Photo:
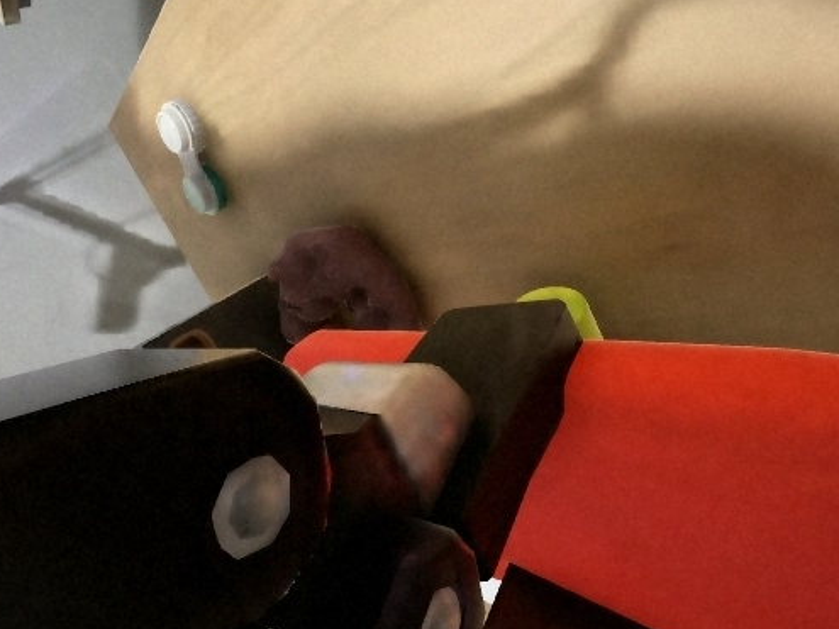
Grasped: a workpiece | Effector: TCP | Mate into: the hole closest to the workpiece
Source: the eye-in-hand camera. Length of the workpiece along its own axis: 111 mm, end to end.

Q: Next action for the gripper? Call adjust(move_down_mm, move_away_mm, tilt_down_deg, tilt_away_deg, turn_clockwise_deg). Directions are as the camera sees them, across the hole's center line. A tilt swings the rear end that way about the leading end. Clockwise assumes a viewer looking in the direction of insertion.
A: adjust(-5.6, 0.9, -4, -4, 0)
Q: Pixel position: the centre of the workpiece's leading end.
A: [333, 404]
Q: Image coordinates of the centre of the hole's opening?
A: [204, 374]
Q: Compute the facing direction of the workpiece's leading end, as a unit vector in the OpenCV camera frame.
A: [-0.57, 0.14, 0.81]
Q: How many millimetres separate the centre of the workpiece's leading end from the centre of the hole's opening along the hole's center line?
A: Can't tell exactly at this size: roughly 129 to 155 mm. A closer look would settle it.
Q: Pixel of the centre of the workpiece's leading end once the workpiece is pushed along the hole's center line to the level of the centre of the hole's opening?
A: [200, 384]
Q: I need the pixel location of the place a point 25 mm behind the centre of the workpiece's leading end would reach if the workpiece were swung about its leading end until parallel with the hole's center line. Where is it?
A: [392, 413]
